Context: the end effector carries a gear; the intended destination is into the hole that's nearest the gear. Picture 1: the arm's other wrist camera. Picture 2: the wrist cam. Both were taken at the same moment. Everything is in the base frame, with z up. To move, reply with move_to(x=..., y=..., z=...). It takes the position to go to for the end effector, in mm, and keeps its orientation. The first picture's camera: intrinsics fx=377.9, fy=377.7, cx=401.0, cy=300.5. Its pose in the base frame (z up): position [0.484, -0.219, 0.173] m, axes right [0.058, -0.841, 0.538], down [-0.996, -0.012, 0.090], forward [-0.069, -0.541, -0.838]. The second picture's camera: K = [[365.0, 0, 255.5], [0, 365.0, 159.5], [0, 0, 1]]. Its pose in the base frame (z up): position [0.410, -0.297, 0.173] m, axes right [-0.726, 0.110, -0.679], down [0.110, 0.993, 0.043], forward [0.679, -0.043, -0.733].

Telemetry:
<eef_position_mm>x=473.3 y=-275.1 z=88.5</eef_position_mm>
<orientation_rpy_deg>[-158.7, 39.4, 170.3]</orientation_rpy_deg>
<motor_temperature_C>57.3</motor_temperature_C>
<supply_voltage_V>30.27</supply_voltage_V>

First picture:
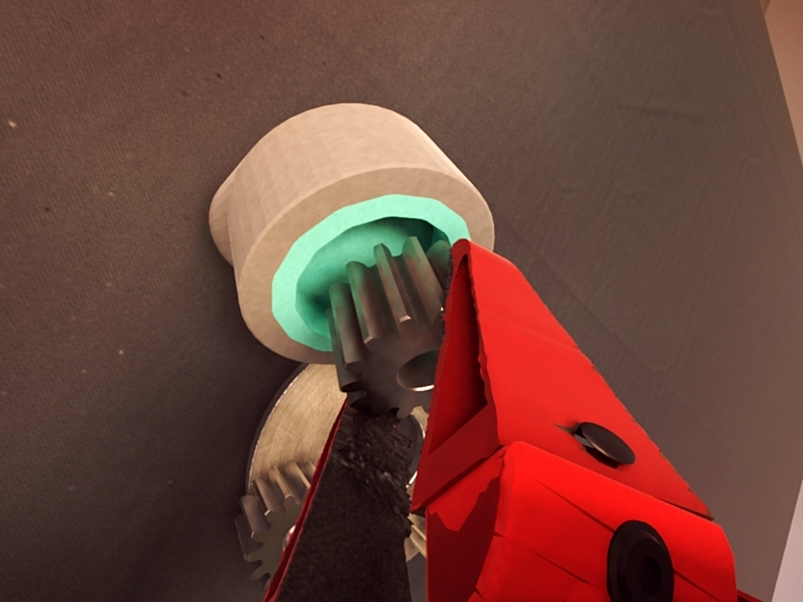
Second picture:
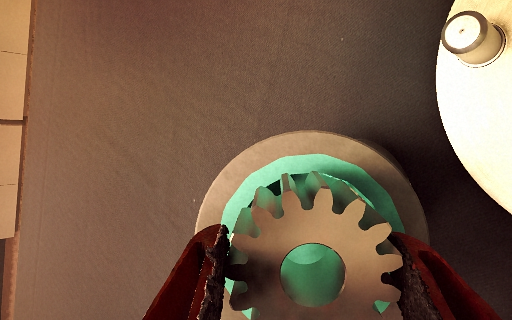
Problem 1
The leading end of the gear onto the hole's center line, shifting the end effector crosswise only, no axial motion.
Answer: move_to(x=471.9, y=-271.1, z=87.3)
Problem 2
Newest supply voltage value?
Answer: 30.27 V
